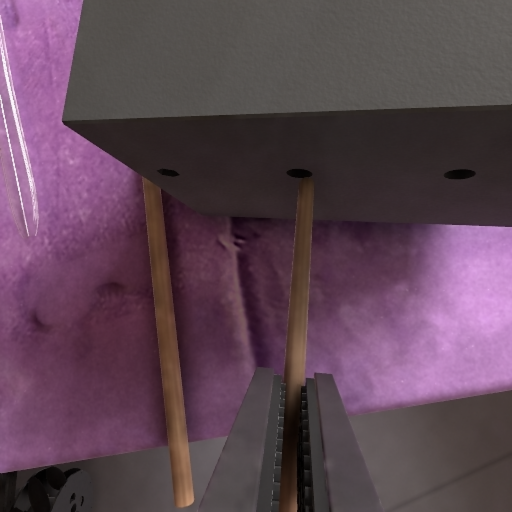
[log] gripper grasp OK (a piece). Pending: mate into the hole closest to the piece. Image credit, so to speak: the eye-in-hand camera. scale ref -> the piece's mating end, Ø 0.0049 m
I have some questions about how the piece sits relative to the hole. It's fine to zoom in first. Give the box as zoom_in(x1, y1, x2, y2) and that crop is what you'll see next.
zoom_in(250, 130, 390, 270)
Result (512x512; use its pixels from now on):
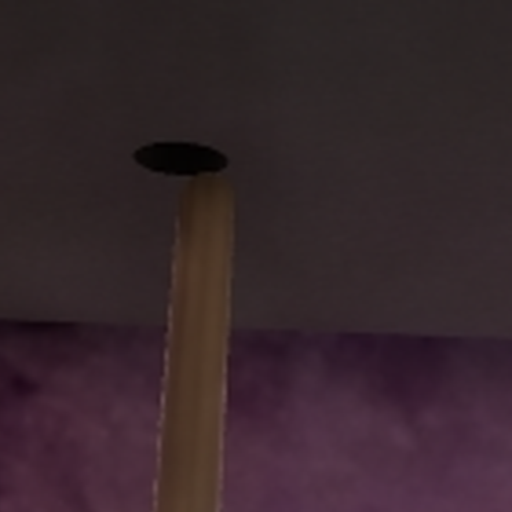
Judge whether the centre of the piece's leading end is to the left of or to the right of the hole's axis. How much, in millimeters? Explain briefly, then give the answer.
Leading end at (208, 176), hole at (180, 159)
Gap along the axis ≈ 1.9 mm
Pushed straight in, it lands at (210, 152)
Its miss has a component of 29.0 px to the right
Scale that way ≈ 13.42 px/mm
Offset = 29.0 / 13.42 = 2.2 mm
Final answer: Right, 2.2 mm
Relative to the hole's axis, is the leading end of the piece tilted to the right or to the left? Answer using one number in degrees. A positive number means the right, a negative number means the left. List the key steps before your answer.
Leading end at (208, 176)
10 mm back along its center line: (199, 308)
If it were straight, that would be at (196, 307)
The difference has a component of 3.0 px to the right
At about 13.77 px/mm, that's 3.0 / 13.77 = 0.2 mm
Its back end leans asin(0.2 / 10) = 1° that way, so its leading end points to the left
Final answer: -1
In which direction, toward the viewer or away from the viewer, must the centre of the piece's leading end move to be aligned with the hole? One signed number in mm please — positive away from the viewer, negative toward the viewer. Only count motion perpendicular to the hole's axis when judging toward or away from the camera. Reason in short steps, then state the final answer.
Leading end at (208, 176), hole at (180, 159)
Gap along the axis ≈ 1.9 mm
Pushed straight in, it lands at (210, 152)
Its miss has a component of 9.2 px toward the viewer
Scale that way ≈ 4.73 px/mm
Offset = 9.2 / 4.73 = 1.9 mm
Final answer: 1.9
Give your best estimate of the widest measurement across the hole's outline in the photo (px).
97 px
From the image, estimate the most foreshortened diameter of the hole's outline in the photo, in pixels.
34 px
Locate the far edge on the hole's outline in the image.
(179, 175)
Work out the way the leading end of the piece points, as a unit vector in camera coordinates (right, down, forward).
[0.08, -0.99, 0.13]
